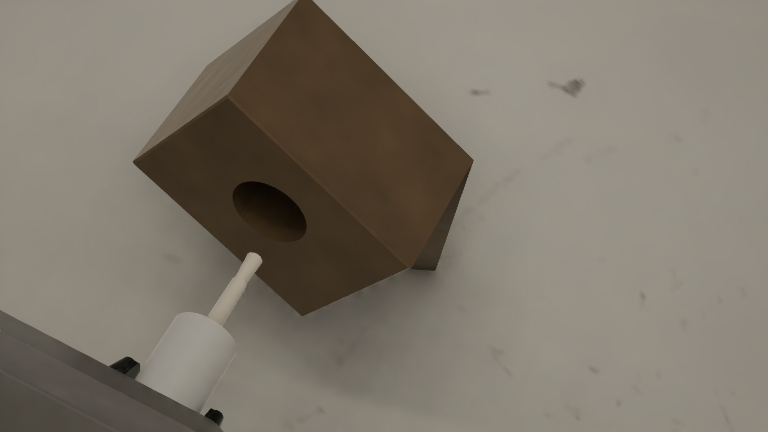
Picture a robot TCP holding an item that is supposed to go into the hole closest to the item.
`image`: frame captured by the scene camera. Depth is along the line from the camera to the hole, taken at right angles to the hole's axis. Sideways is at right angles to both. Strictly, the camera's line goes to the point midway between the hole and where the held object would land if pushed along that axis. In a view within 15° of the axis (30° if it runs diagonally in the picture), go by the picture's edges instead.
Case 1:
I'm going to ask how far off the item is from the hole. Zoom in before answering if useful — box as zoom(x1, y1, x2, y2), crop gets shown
zoom(80, 70, 410, 400)
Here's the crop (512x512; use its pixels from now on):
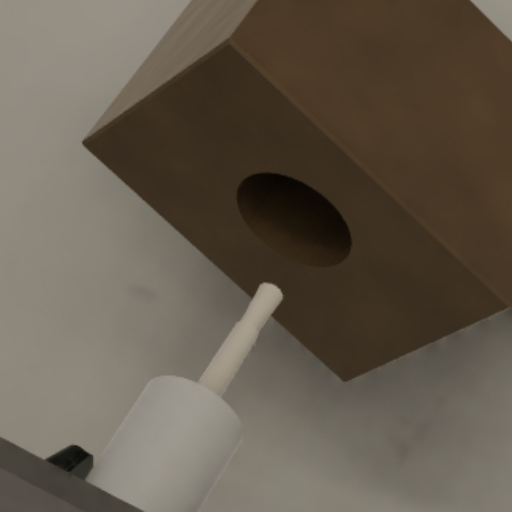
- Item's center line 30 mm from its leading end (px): (177, 440)
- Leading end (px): (274, 286)
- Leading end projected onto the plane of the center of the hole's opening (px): (319, 219)
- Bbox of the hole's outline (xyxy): [236, 173, 351, 266]
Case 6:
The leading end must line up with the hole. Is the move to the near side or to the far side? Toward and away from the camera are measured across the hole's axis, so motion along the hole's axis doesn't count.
Far side
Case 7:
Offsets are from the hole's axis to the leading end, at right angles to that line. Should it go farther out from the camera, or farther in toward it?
Farther out from the camera, 3.9 mm.
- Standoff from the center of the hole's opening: 14.3 mm
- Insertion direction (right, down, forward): [0.42, -0.69, 0.59]
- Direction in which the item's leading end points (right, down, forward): [0.40, -0.70, 0.59]
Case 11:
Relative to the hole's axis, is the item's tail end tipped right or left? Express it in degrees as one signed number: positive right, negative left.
1
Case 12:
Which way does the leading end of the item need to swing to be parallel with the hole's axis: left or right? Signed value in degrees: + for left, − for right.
-1
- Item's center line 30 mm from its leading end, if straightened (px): (174, 437)
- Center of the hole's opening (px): (293, 220)
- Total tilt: 1°
